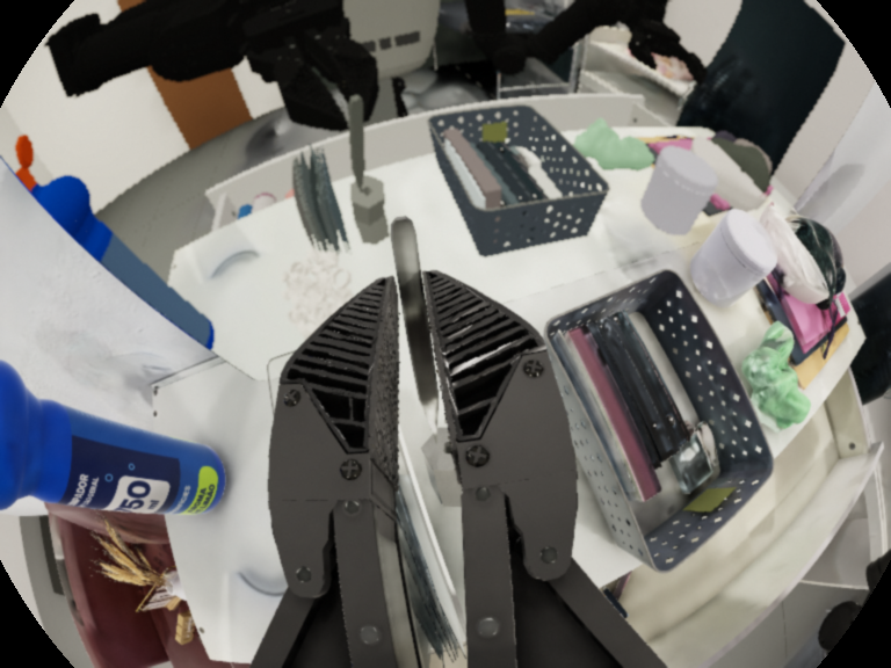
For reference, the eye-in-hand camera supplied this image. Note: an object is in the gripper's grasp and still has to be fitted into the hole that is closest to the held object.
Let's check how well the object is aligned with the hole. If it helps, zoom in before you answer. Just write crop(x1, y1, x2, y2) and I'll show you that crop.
crop(370, 370, 490, 490)
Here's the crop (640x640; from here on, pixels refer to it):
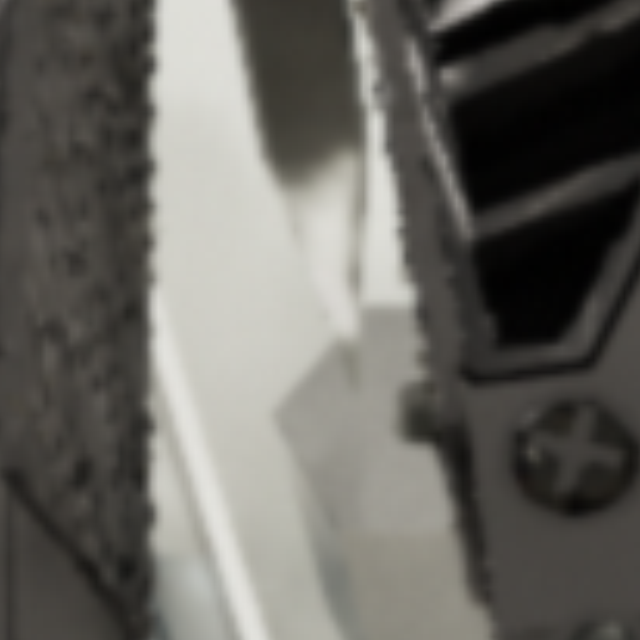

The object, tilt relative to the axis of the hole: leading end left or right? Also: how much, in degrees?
1° left

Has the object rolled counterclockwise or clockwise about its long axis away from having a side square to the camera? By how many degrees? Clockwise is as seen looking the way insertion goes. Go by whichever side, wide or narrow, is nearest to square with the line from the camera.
Hard to tell from this view: probably between 9° clockwise and 21° counterclockwise. A closer look or another angle would help.

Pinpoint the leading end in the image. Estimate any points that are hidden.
(354, 366)

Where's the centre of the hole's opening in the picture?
(433, 412)

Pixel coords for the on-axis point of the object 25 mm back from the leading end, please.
(327, 212)

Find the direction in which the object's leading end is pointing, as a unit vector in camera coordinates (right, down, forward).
[0.08, 0.79, 0.61]

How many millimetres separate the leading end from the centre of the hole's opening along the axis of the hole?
9 mm

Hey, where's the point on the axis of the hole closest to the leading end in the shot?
(425, 360)

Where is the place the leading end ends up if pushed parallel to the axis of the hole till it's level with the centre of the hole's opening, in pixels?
(365, 416)

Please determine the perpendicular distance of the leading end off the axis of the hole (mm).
7
